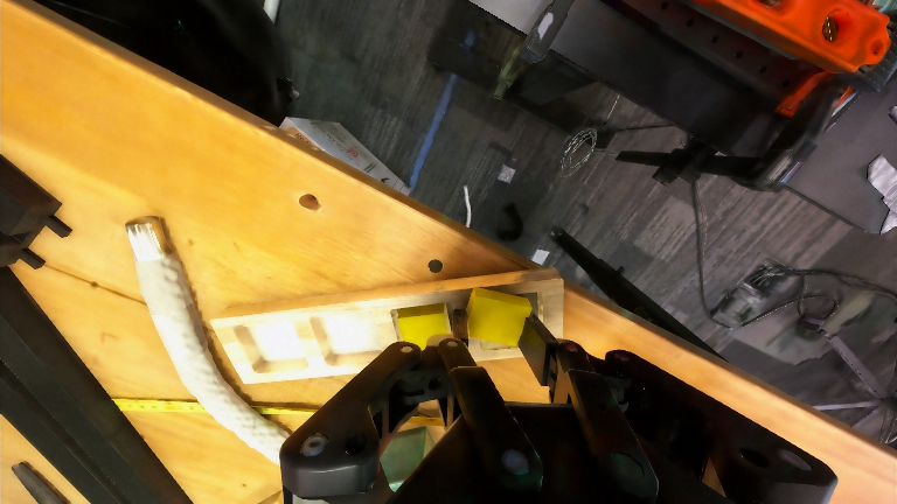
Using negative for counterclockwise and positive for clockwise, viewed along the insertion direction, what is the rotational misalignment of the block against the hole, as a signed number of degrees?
+22°
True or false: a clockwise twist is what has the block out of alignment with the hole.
True
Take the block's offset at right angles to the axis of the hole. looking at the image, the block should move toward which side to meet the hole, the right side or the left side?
the right side
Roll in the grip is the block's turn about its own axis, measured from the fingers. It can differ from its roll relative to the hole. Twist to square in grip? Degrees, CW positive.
-11°
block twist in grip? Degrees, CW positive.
+11°
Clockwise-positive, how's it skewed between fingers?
+11°
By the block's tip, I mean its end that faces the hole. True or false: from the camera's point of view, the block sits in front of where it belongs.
True
